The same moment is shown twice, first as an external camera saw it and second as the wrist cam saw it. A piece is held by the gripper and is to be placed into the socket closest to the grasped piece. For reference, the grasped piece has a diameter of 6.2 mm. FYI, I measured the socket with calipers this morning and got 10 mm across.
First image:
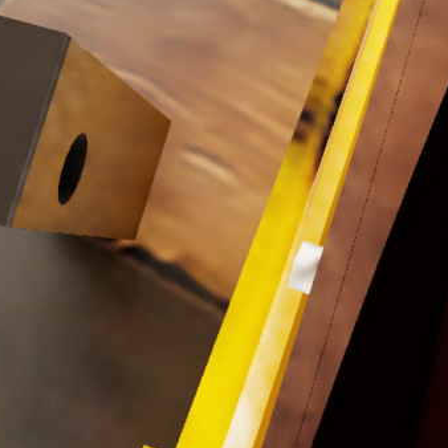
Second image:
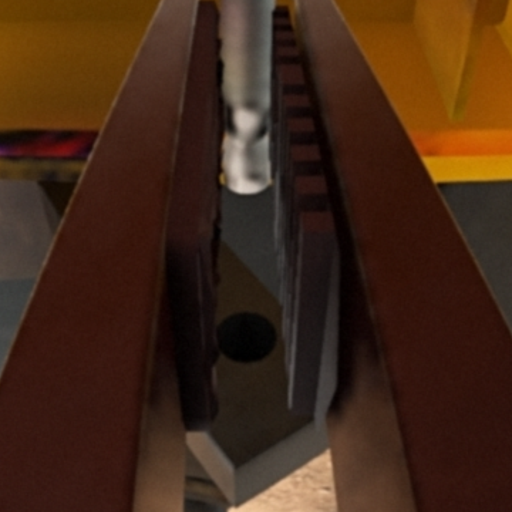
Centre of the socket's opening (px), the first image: (72, 169)
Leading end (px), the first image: (293, 262)
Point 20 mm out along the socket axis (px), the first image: (218, 214)
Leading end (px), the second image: (246, 180)
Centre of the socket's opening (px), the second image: (246, 336)
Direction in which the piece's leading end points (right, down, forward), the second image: [-0.01, 0.85, 0.52]
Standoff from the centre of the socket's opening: 30.3 mm
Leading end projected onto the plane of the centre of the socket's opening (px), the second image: (246, 312)
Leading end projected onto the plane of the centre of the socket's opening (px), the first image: (74, 191)

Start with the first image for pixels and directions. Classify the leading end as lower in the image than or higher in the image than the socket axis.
Lower

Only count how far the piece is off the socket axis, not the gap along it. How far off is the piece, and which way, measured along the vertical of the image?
2.9 mm toward the bottom

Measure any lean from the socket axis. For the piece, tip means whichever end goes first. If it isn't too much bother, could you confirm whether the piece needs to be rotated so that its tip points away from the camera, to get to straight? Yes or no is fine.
Yes

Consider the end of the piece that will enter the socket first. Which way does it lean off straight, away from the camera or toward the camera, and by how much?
Toward the camera, 3°

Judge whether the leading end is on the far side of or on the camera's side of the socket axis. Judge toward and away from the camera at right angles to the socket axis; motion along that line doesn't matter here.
Far side
